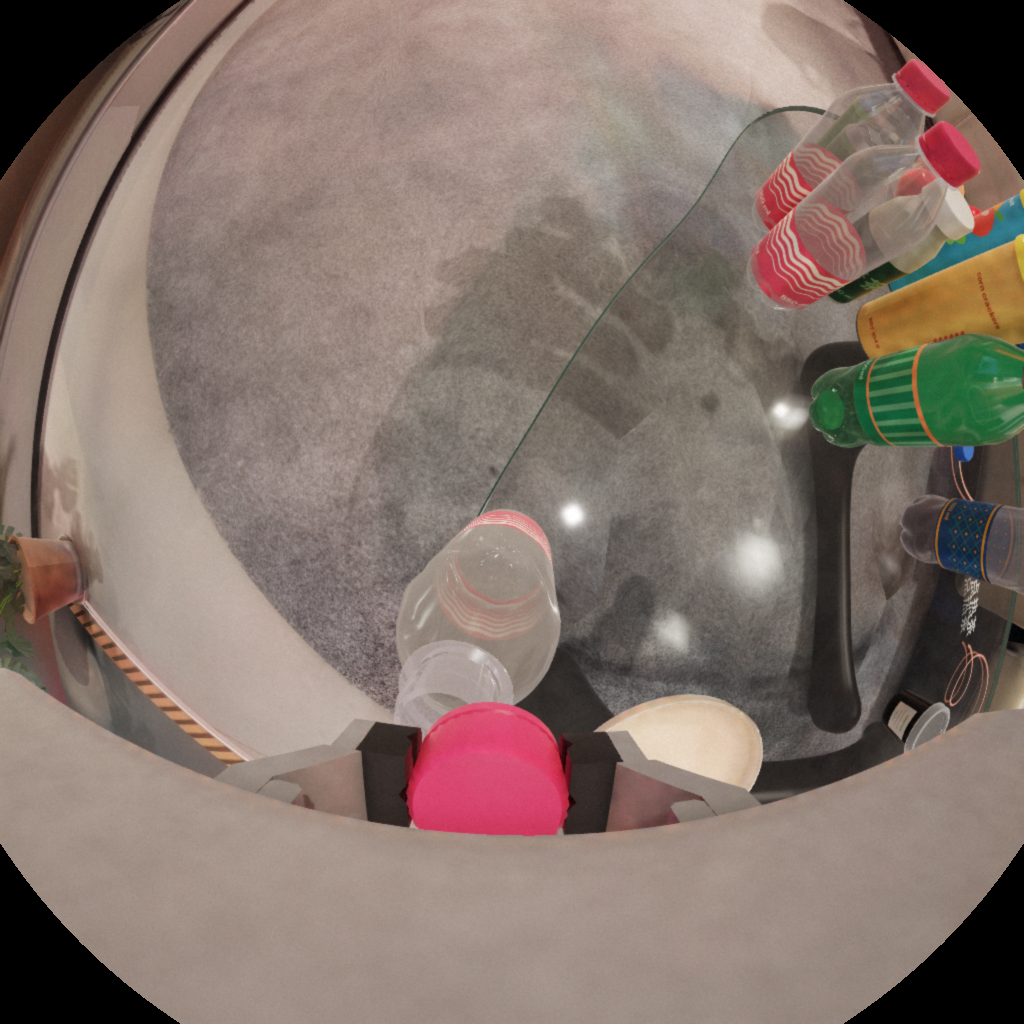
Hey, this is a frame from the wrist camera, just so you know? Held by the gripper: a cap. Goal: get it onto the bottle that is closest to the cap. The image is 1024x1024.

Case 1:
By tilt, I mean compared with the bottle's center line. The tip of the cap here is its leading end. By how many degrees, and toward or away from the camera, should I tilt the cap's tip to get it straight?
11 degrees, toward the camera.

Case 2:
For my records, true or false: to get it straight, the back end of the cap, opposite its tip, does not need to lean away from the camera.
False

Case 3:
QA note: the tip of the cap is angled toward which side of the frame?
Left

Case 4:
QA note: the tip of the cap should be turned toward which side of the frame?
Right

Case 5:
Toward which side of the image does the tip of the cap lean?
Left

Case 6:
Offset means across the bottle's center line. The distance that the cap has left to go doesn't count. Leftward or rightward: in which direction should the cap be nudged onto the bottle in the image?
Leftward
